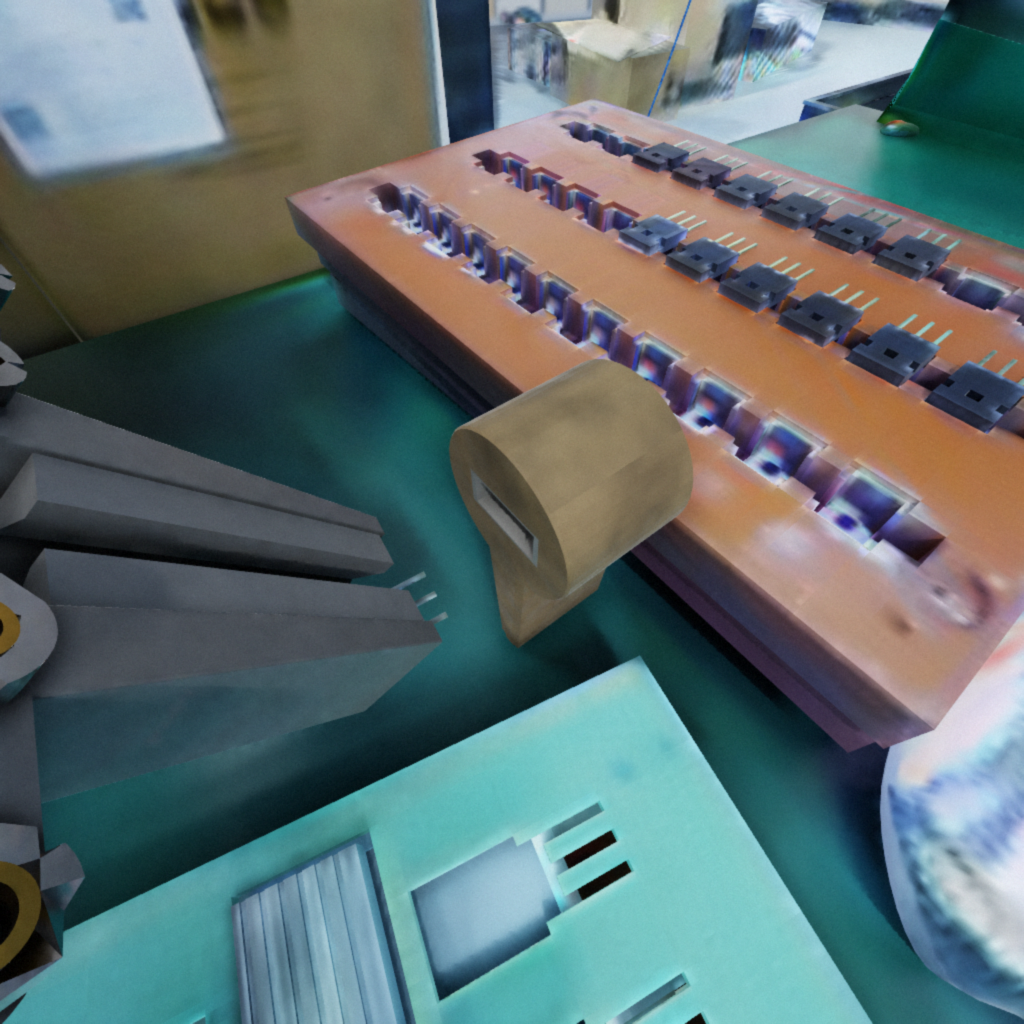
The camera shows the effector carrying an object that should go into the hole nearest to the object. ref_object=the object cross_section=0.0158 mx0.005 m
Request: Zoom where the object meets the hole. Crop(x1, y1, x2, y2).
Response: crop(360, 410, 600, 650)
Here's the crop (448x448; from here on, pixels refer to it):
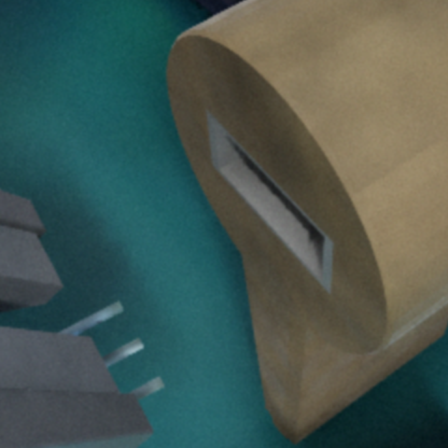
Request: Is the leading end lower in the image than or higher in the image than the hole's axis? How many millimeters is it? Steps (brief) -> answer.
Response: Leading end at (141, 342), hole at (267, 200)
Gap along the axis ≈ 18.4 mm
Pushed straight in, it lands at (268, 260)
Its miss has a component of 50.8 px down in the image
Scale that way ≈ 8.52 px/mm
Offset = 50.8 / 8.52 = 6.0 mm
=> 6.0 mm lower
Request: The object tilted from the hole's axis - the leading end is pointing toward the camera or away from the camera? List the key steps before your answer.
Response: If it were straight, the object would be seen about 81° from end-on
It's seen about 88° from end-on
Its tail end leans 88 - 81 = 7° away from the camera, so its leading end points toward the camera
=> Toward
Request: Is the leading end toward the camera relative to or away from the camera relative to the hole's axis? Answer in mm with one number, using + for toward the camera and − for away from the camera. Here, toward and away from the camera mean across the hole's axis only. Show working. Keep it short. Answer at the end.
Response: Leading end at (141, 342), hole at (267, 200)
Gap along the axis ≈ 18.4 mm
Pushed straight in, it lands at (268, 260)
Its miss has a component of 31.5 px away from the camera
Scale that way ≈ 2.7 px/mm
Offset = 31.5 / 2.7 = 11.7 mm
=> -11.7
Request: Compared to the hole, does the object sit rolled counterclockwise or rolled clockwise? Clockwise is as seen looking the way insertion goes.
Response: Clockwise
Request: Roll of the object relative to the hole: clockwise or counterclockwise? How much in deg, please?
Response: 4° clockwise
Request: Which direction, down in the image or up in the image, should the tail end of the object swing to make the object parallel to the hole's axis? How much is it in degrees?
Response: 5° down
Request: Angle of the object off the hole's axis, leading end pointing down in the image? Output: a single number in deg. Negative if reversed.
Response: 5
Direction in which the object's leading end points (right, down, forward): [0.86, -0.44, 0.24]
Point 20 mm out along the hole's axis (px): (113, 295)
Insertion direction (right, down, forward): [0.80, -0.49, 0.35]
